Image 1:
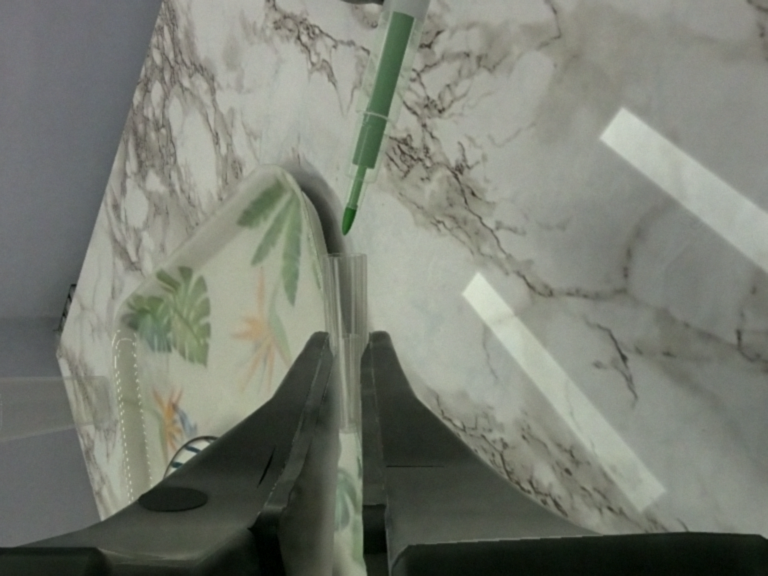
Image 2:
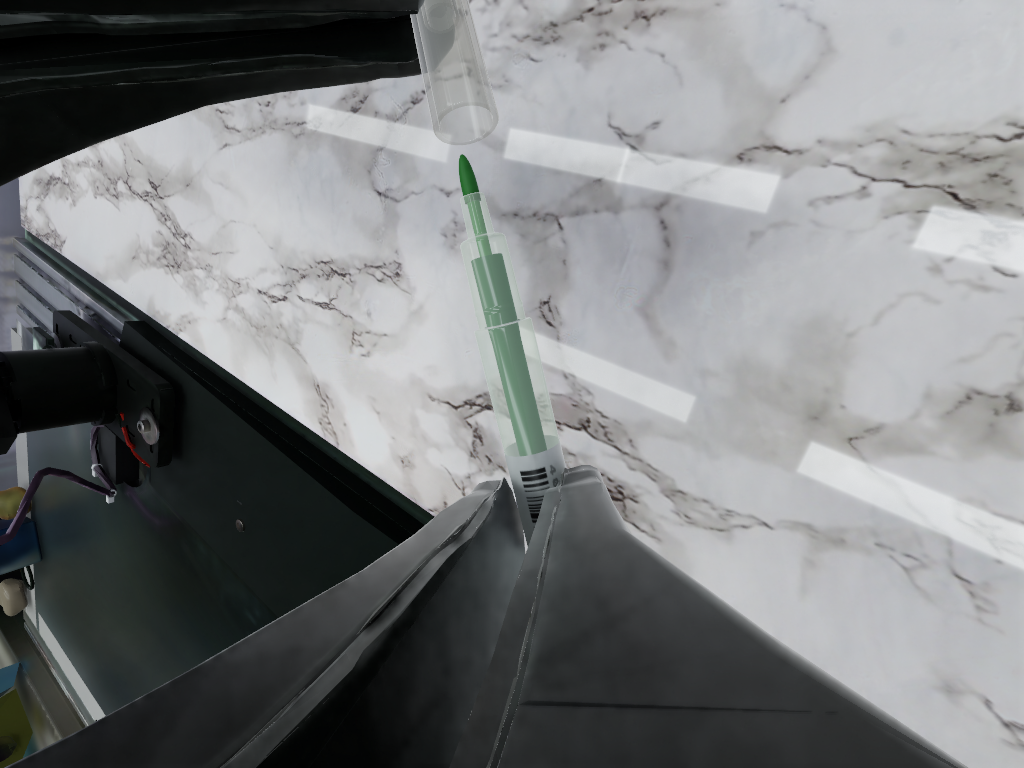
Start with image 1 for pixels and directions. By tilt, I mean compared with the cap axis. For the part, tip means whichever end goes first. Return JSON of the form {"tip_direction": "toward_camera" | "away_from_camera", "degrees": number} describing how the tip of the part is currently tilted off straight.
{"tip_direction": "toward_camera", "degrees": 2}
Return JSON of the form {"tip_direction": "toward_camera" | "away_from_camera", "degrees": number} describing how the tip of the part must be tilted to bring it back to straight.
{"tip_direction": "away_from_camera", "degrees": 2}
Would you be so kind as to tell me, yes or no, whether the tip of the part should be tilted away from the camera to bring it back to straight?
Yes
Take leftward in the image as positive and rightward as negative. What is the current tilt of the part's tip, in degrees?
17°
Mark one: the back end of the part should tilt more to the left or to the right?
left
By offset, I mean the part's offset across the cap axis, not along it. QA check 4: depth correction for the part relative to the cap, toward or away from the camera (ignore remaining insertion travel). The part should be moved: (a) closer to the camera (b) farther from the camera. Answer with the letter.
b
